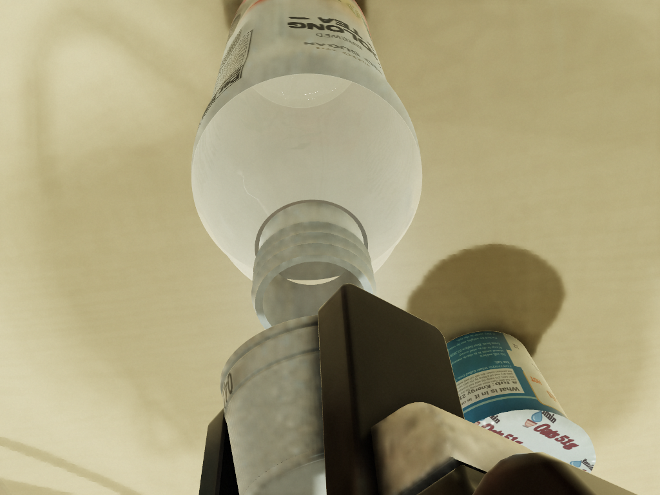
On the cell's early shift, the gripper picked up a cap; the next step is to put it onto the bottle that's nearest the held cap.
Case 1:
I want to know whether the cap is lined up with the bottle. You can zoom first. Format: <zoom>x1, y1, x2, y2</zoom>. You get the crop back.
<zoom>170, 190, 460, 480</zoom>
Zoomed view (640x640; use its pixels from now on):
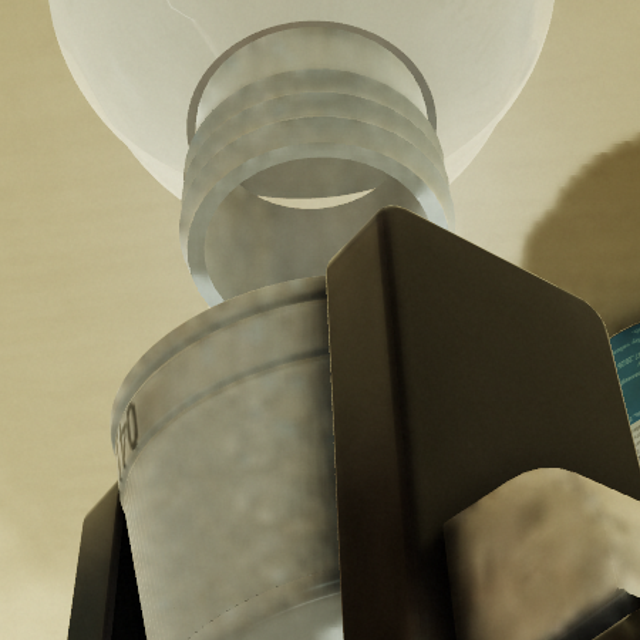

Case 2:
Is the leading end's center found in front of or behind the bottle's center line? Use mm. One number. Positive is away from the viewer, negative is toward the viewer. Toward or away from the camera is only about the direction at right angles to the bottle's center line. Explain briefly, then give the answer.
Leading end at (310, 397), bottle at (319, 251)
Gap along the axis ≈ 20.8 mm
Pushed straight on, it lands at (303, 240)
Its miss has a component of 11.9 px toward the viewer
Scale that way ≈ 8.31 px/mm
Offset = 11.9 / 8.31 = 1.4 mm
Answer: -1.4

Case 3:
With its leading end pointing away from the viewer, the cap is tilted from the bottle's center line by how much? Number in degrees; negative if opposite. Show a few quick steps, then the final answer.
If it were straight, the cap would be seen about 44° from end-on
It's seen about 57° from end-on
Its tail end leans 57 - 44 = 13° away from the viewer, so its leading end points toward the viewer
Answer: -13

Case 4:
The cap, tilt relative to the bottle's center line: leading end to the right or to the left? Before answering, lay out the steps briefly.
Leading end at (310, 397)
10 mm back along its center line: (334, 506)
If it were straight, that would be at (314, 491)
The difference has a component of 19.1 px to the right
At about 13.15 px/mm, that's 19.1 / 13.15 = 1.5 mm
Its tail end leans asin(1.5 / 10) = 9° that way, so its leading end points to the left
Answer: Left
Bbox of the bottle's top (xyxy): [186, 142, 449, 349]
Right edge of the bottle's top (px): (451, 244)
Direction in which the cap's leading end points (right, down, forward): [-0.20, -0.70, 0.68]
